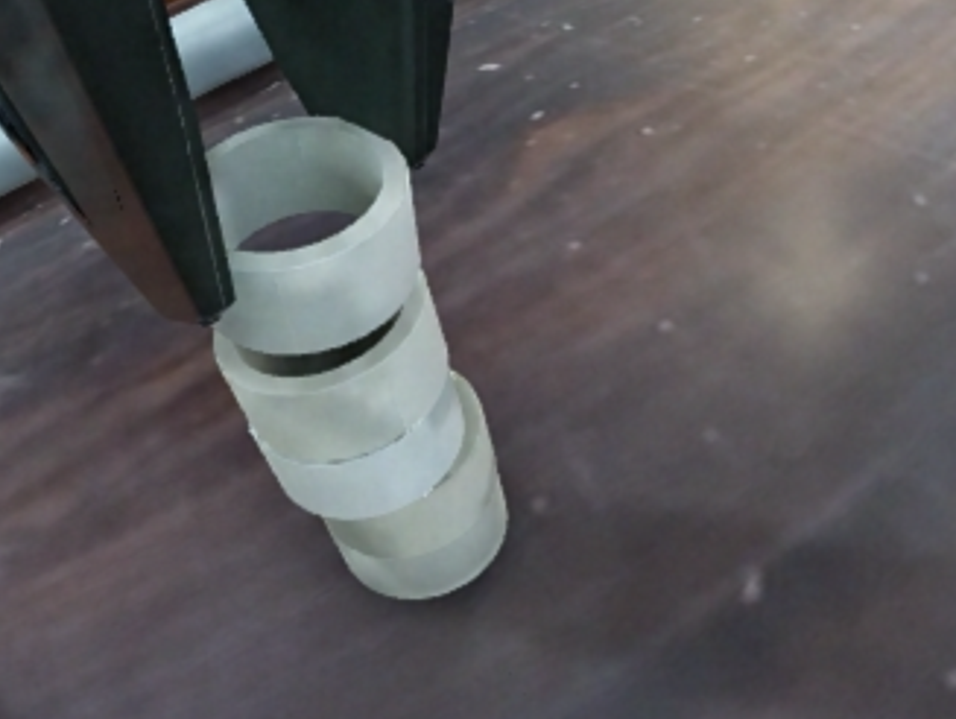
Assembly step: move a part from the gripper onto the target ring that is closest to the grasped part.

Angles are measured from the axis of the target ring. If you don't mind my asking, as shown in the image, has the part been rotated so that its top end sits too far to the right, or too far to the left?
Its top end sits 6° too far to the right.

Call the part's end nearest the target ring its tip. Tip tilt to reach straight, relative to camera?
7° toward the camera.

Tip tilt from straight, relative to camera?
7° away from the camera.

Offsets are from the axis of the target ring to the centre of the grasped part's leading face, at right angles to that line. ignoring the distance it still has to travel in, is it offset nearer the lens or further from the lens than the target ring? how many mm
further from the lens, 2.1 mm

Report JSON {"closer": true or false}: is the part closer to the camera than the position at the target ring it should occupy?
{"closer": false}

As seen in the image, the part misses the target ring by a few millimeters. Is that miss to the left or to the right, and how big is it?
To the right, 0.6 mm
